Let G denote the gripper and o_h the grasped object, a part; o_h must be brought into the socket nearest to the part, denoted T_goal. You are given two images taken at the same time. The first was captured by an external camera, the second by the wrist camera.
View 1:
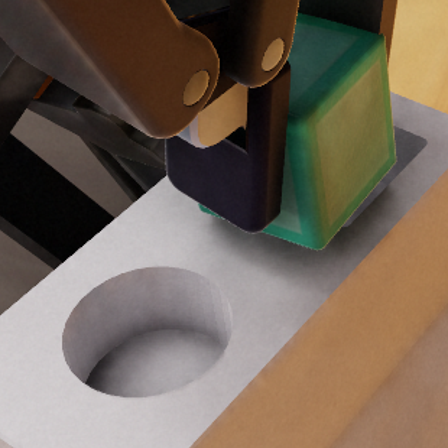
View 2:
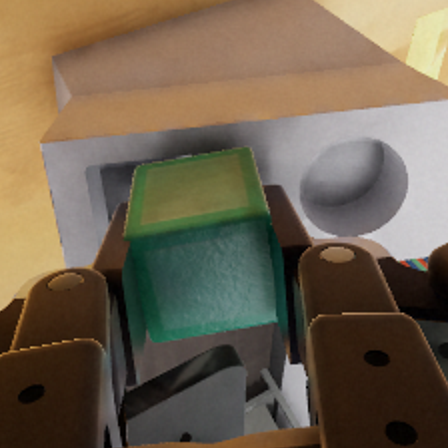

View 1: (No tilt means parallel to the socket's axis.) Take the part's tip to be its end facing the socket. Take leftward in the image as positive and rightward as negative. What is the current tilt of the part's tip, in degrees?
-3°
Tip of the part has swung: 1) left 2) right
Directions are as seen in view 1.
2
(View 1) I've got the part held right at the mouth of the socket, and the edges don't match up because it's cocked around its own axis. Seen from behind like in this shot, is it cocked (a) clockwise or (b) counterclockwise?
b
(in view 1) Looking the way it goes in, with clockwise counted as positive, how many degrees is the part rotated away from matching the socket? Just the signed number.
-4
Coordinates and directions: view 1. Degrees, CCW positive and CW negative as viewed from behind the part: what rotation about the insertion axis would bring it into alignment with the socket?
-4°
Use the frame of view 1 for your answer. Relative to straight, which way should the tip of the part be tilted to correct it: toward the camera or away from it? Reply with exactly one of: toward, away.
away
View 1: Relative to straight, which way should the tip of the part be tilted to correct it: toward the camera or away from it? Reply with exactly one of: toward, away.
away
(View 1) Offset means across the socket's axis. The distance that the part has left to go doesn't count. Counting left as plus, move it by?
-6 mm
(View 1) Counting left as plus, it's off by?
6 mm
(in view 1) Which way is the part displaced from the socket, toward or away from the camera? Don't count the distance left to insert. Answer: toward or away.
toward
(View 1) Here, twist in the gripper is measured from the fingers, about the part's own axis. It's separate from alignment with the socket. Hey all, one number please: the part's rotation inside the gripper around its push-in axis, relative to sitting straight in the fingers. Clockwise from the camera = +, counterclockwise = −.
-5°
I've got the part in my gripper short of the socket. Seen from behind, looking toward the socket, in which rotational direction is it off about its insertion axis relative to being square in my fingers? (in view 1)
Counter-clockwise
